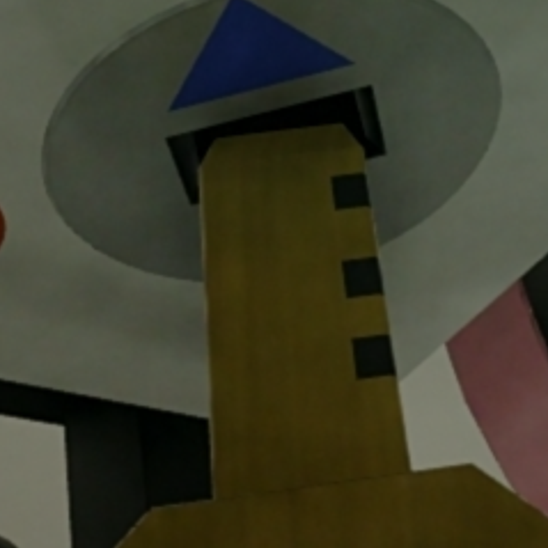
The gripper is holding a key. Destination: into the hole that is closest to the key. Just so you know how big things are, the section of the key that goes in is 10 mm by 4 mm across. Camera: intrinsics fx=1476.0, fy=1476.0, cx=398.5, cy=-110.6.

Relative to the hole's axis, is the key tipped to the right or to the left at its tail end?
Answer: Left
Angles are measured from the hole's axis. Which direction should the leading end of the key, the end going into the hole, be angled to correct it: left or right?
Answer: left
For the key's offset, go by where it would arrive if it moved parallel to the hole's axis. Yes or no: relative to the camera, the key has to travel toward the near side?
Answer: No
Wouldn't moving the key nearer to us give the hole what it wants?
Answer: No
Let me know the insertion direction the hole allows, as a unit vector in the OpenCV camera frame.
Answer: [-0.22, -0.65, 0.73]
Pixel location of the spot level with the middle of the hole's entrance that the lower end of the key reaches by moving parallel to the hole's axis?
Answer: (276, 120)
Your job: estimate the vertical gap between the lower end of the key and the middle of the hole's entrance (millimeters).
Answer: 1
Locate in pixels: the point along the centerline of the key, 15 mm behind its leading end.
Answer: (300, 349)
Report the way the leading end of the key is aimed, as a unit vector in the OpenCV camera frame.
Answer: [-0.14, -0.65, 0.75]
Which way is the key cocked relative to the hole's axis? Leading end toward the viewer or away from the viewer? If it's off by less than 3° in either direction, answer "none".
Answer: none
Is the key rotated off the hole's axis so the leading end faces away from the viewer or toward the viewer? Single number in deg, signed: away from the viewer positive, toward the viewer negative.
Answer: 1.1
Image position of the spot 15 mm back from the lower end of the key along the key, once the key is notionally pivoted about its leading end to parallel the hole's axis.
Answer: (323, 347)
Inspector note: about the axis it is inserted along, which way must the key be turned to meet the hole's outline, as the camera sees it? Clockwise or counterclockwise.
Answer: counterclockwise
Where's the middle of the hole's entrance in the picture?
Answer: (279, 146)
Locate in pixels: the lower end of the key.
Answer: (279, 138)
